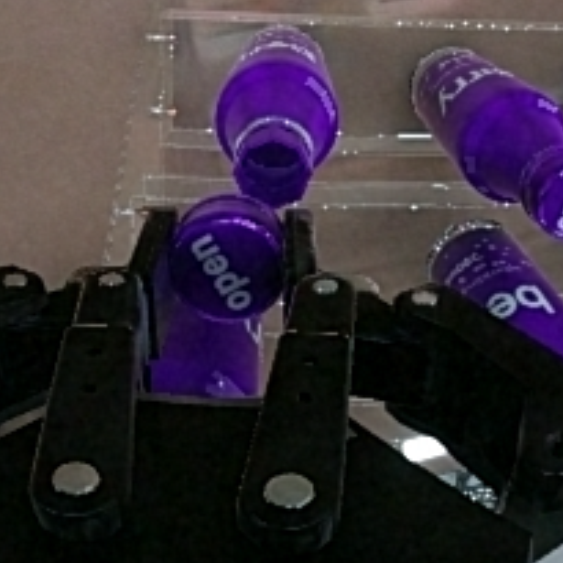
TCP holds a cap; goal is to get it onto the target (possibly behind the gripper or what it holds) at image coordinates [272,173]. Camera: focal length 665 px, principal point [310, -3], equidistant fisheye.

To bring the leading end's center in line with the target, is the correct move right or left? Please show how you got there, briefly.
Leading end at [231, 247], target at [272, 173]
Gap along the axis ≈ 36.2 mm
Pushed straight on, it lands at [241, 196]
Its miss has a component of 27.8 px left
Scale that way ≈ 3.31 px/mm
Offset = 27.8 / 3.31 = 8.4 mm
So: Right
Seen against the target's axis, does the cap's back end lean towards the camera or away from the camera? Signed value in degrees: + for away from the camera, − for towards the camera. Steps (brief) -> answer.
Leading end at [231, 247]
10 mm back along its center line: [228, 260]
If it were straight, that would be at [228, 265]
The difference has a component of 4.4 px towards the camera
At about 3.61 px/mm, that's 4.4 / 3.61 = 1.2 mm
Its back end leans asin(1.2 / 10) = 7° that way, so its leading end points away from the camera
So: -7
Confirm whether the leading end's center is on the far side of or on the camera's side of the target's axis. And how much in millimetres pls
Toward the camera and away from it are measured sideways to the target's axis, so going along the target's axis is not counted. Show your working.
Leading end at [231, 247], target at [272, 173]
Gap along the axis ≈ 36.2 mm
Pushed straight on, it lands at [241, 196]
Its miss has a component of 26.6 px away from the camera
Scale that way ≈ 3.05 px/mm
Offset = 26.6 / 3.05 = 8.7 mm
So: Far side, 8.7 mm
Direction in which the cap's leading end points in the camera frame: [-0.04, 0.05, 1.00]
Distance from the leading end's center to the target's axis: 12.1 mm
